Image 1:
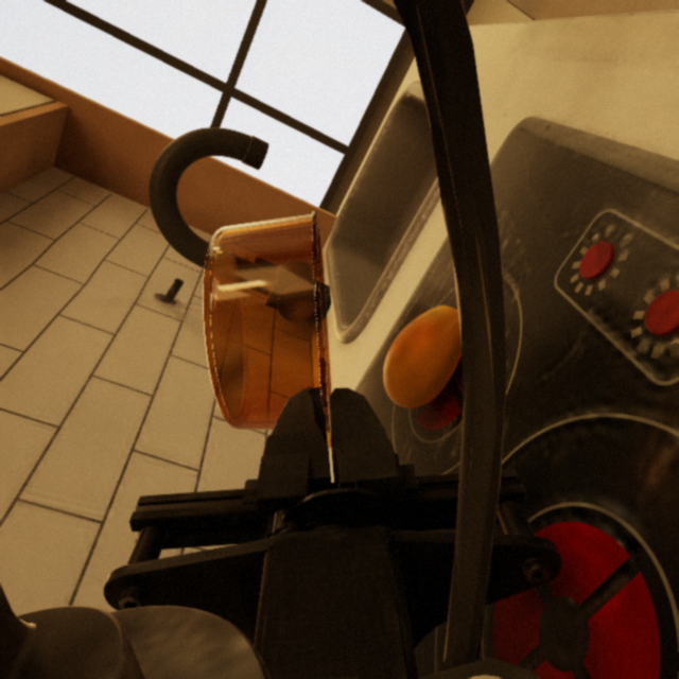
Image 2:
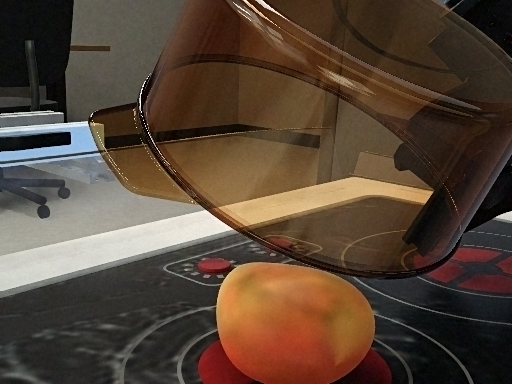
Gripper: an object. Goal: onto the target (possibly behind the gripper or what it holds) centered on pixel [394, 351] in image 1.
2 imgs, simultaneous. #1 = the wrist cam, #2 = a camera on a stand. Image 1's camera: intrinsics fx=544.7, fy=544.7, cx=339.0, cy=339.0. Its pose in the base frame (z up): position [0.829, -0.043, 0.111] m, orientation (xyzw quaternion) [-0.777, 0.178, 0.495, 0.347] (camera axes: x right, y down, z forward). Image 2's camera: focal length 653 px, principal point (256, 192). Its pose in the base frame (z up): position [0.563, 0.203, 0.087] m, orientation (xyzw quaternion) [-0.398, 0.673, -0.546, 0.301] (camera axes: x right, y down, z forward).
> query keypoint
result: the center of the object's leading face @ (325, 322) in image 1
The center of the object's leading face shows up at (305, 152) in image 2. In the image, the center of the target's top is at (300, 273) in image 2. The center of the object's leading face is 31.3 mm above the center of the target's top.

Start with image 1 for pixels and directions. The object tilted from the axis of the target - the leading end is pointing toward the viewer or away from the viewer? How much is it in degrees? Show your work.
If it were straight, the object would be seen about 76° from end-on
It's seen about 91° from end-on
Its rear end leans 91 - 76 = 15° away from the viewer, so its leading end points toward the viewer
Answer: Toward, 15 degrees
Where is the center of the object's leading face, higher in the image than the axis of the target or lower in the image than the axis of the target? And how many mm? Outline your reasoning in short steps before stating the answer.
Leading end at (325, 322), target at (394, 351)
Gap along the axis ≈ 31.3 mm
Pushed straight on, it lands at (394, 350)
Its miss has a component of 0.8 px toward the top of the picture
Scale that way ≈ 2.47 px/mm
Offset = 0.8 / 2.47 = 0.3 mm
Answer: Higher, 0.3 mm
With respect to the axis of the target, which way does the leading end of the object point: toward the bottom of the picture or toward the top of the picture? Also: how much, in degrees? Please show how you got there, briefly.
Leading end at (325, 322)
30 mm back along its center line: (248, 327)
If it were straight, that would be at (252, 292)
The difference has a component of 35.0 px toward the bottom of the picture
At about 2.62 px/mm, that's 35.0 / 2.62 = 13.4 mm
Its rear end leans asin(13.4 / 30) = 27° that way, so its leading end points toward the top of the picture
Answer: Up, 27 degrees
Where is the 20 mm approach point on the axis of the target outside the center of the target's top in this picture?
(350, 333)
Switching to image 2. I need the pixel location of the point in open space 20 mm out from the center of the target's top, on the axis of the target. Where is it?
(304, 197)
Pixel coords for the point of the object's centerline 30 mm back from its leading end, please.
(361, 45)
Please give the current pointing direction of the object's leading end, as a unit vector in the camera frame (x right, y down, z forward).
[-0.37, 0.75, 0.54]
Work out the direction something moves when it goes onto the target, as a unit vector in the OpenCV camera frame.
[-0.03, 0.97, 0.22]
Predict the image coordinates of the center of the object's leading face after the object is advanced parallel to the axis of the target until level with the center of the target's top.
(299, 272)
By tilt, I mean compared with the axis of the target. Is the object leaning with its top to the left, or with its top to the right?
Top to the right
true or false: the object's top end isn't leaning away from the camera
true
